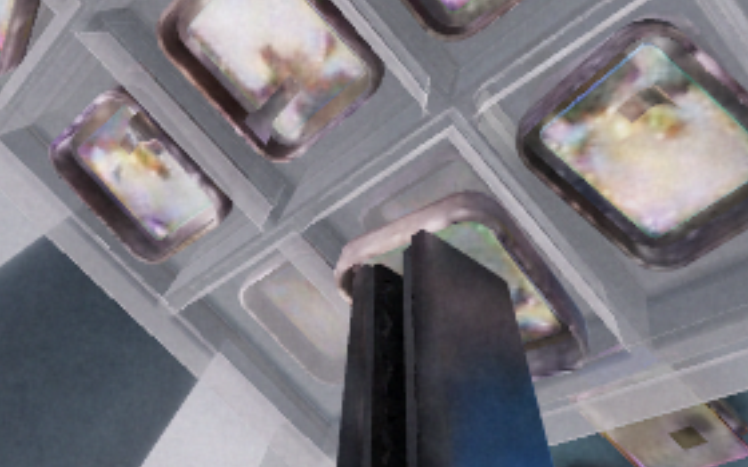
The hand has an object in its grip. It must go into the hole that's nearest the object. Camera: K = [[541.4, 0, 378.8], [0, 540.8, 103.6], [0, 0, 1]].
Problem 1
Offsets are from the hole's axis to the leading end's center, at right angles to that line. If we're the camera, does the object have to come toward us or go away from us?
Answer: away from us
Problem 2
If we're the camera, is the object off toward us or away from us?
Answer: toward us
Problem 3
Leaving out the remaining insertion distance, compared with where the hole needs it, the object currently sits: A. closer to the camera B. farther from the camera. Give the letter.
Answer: A
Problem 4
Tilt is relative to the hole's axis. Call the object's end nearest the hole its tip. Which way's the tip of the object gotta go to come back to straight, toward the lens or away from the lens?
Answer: Away
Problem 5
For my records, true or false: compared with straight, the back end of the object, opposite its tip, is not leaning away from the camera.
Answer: False
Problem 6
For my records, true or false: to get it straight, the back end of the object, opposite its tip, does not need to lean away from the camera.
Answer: True
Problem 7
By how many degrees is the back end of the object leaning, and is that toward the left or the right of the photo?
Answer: 5°, toward the right.
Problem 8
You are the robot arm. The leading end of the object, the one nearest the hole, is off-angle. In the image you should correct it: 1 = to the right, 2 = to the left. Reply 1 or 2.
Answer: 1
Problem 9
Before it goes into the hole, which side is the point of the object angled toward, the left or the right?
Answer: It's angled toward the left.
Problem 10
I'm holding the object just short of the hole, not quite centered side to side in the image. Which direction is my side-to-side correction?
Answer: Leftward.
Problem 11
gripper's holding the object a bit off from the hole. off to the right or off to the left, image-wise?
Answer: to the right
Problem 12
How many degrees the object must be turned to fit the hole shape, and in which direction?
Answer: 7° counterclockwise
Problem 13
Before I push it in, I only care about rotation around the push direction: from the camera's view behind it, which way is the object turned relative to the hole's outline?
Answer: Clockwise
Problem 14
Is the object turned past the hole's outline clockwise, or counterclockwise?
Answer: clockwise
